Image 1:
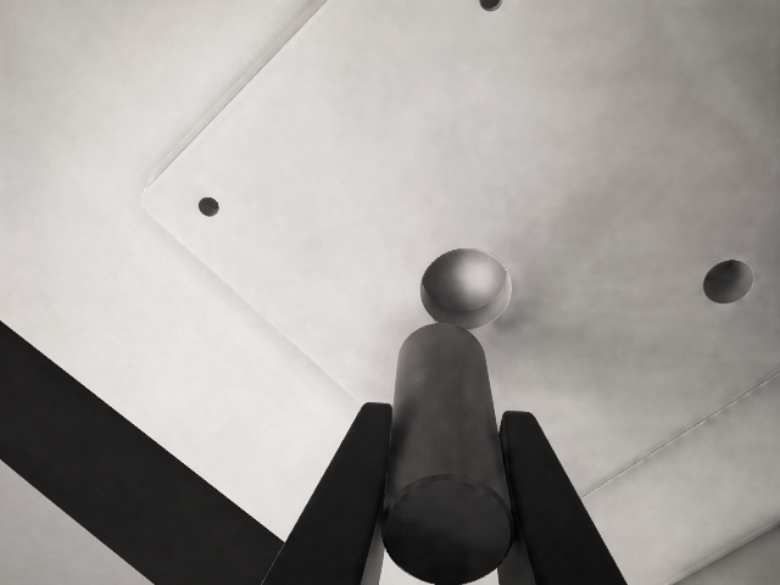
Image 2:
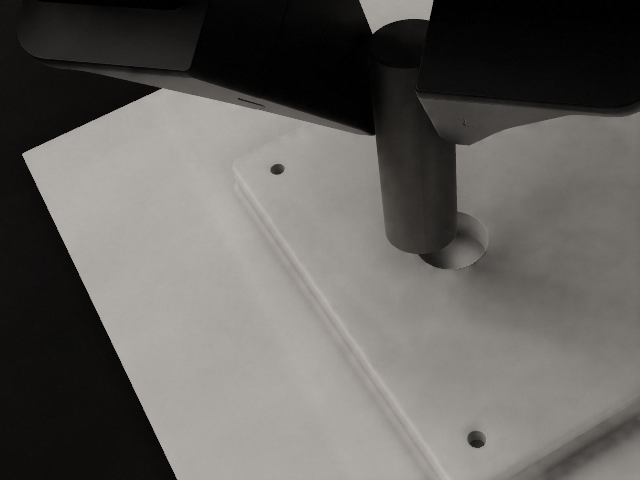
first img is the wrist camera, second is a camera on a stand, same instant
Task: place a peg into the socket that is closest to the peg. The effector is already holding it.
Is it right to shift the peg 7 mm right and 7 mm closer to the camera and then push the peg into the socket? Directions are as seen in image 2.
No. That move goes the wrong way. Tilt the peg's tail end 7° closer to the camera, pivoting on its leading end. Shift the peg 7 mm right and 7 mm farther from the camera. Then slide it straight in.
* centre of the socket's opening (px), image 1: [465, 290]
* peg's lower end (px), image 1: [441, 362]
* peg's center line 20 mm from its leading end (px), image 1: [443, 416]
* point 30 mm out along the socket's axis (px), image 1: [475, 374]
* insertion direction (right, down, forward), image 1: [0.04, -0.44, 0.90]
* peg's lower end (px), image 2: [421, 229]
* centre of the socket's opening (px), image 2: [450, 239]
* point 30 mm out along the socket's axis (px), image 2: [446, 152]
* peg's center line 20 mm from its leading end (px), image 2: [417, 160]
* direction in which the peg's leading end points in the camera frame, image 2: [0.12, 0.70, 0.70]
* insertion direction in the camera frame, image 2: [0.14, 0.61, 0.78]
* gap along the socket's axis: 13 mm
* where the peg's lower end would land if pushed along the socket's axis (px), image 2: [424, 264]
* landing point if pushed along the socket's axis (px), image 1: [439, 327]
